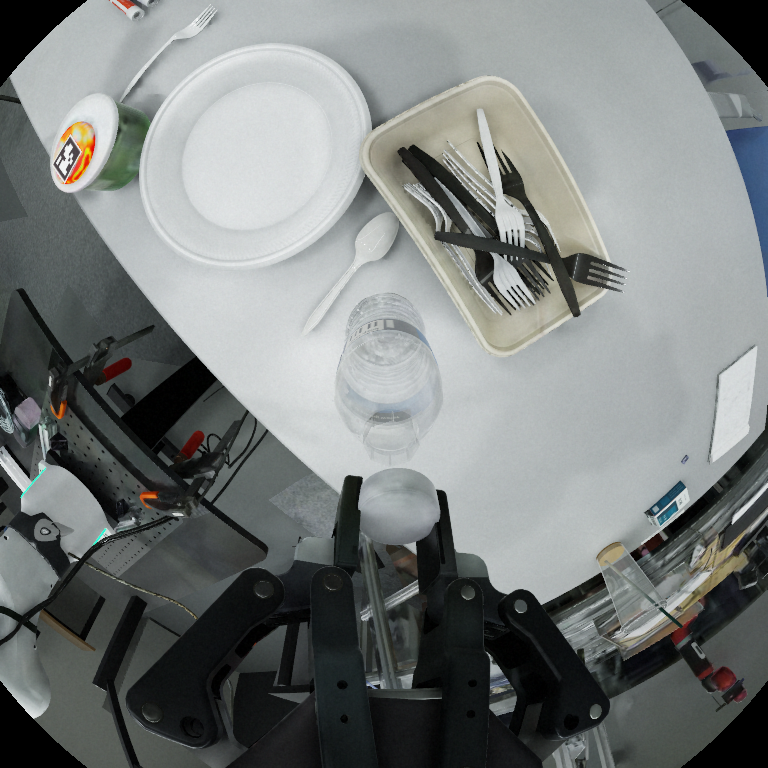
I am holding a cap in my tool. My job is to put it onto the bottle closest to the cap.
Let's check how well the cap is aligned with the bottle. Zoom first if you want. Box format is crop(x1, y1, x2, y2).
crop(350, 390, 500, 540)
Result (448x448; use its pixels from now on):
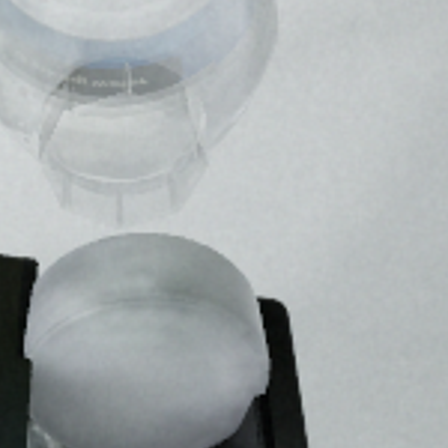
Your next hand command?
Shift the cap 6 mm toward the viewer. Then slide it straight on.
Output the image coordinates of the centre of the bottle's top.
[125, 164]
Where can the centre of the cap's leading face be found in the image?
[140, 320]
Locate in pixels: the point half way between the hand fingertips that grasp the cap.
[122, 324]
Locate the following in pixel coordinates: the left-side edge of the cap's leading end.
[21, 325]
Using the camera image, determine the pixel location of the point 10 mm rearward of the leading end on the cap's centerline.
[143, 377]
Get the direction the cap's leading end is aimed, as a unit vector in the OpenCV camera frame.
[-0.01, -0.40, 0.91]
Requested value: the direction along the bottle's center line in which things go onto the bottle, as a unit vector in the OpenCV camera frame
[-0.01, -0.42, 0.91]
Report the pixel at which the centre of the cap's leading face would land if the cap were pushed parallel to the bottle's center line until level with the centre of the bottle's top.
[132, 198]
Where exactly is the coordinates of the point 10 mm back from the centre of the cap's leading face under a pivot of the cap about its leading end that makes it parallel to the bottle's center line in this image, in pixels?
[143, 378]
